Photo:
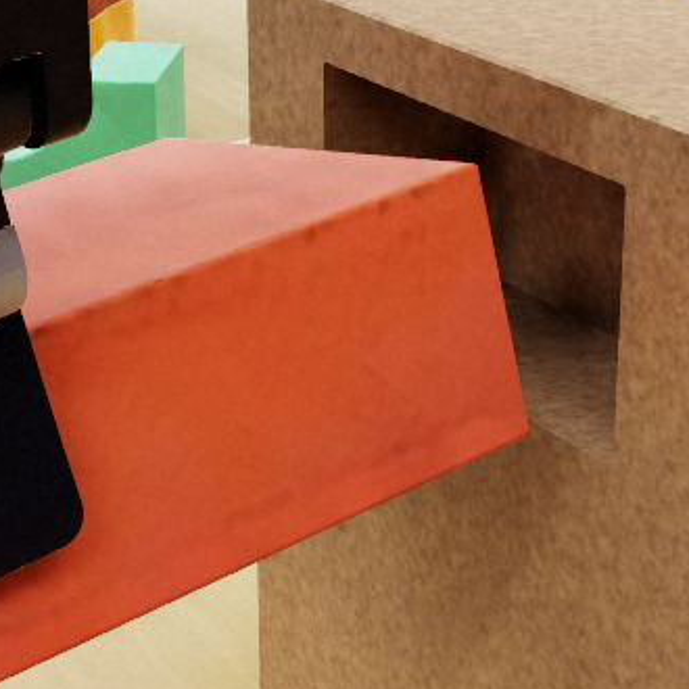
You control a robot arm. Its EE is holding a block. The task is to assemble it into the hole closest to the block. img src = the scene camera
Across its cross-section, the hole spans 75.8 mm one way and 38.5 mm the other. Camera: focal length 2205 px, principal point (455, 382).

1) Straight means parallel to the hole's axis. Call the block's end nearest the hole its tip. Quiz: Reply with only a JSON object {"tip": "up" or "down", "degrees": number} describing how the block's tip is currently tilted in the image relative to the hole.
{"tip": "up", "degrees": 9.1}
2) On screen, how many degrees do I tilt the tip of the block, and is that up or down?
9.1°, down
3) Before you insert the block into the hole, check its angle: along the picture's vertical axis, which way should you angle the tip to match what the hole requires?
Down
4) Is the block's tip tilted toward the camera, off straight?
No.
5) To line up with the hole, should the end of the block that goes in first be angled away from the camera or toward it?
toward
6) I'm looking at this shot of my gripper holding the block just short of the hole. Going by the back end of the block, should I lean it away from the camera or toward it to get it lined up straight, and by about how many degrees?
Away from the camera, 3.5°
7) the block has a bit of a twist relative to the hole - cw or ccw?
ccw
